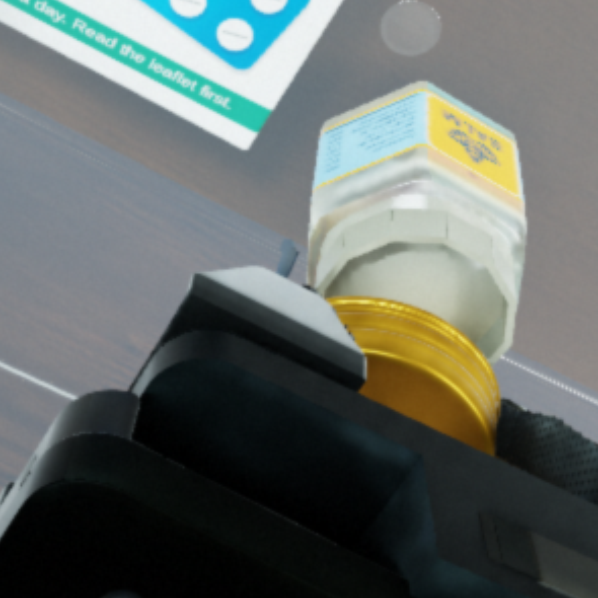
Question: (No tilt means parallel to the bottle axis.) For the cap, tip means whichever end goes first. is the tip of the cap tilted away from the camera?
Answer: no
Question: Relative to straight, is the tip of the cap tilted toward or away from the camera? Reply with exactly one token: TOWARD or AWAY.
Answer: TOWARD
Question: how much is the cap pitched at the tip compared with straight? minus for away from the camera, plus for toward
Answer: +4°
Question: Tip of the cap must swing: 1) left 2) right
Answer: 1
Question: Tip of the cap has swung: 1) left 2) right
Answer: 2
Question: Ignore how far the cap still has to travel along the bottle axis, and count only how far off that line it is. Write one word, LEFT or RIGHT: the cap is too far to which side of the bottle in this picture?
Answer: LEFT
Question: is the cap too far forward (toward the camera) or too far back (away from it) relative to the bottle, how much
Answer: too far forward, 1.4 mm
